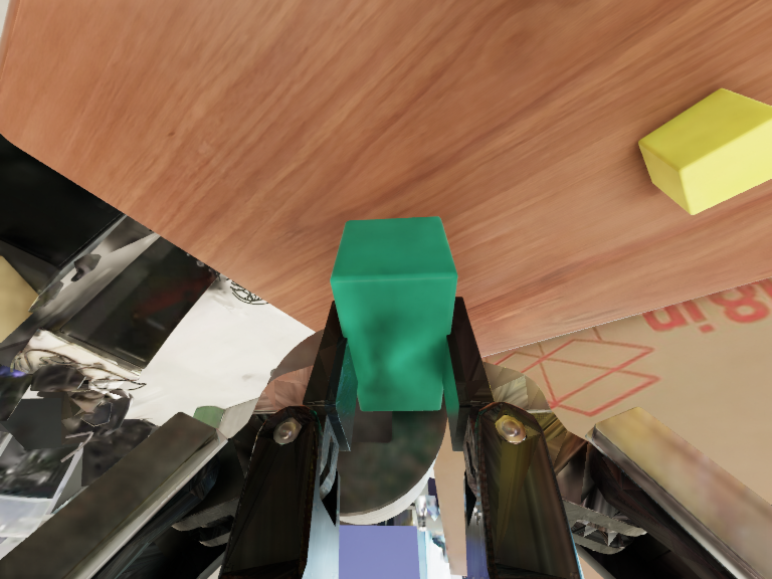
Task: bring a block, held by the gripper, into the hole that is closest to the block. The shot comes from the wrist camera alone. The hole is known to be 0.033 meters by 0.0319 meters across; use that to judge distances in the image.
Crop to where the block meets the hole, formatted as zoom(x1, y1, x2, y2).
zoom(250, 200, 550, 500)
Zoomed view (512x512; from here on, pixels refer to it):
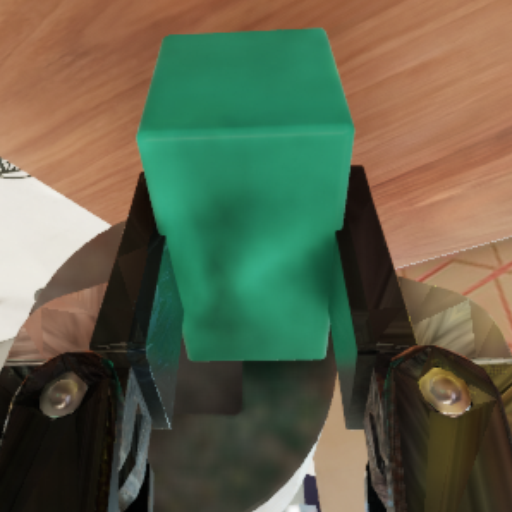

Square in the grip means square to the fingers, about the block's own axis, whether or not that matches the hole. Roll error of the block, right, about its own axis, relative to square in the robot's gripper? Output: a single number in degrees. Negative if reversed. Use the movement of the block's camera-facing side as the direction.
1

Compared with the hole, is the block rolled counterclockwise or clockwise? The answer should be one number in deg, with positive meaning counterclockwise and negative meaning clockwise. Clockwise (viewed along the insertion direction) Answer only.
1

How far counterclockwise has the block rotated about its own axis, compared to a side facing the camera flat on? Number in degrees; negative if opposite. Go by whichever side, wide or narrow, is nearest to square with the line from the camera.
-1

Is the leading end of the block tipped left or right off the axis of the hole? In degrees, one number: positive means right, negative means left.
-1

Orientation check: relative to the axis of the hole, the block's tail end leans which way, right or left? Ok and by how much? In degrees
right, 1°

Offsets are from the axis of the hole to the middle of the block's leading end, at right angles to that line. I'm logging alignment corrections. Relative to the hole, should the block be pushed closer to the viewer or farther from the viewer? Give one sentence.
It should be pushed closer to the viewer.

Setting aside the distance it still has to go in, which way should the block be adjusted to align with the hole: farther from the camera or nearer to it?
Nearer

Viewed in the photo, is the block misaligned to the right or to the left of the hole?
Right

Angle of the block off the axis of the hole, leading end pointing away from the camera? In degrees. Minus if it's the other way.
-8

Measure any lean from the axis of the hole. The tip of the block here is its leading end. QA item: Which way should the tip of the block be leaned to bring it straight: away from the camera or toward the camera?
The tip should be leaned 8° away from the camera.

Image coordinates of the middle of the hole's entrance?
(175, 336)

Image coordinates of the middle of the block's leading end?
(255, 299)

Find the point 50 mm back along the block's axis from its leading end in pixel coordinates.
(246, 125)

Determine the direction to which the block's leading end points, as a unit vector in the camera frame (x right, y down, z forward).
[0.06, 0.77, 0.64]

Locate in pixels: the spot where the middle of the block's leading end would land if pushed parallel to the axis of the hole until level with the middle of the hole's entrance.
(255, 311)

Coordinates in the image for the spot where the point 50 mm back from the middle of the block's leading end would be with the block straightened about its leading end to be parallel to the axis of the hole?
(250, 157)
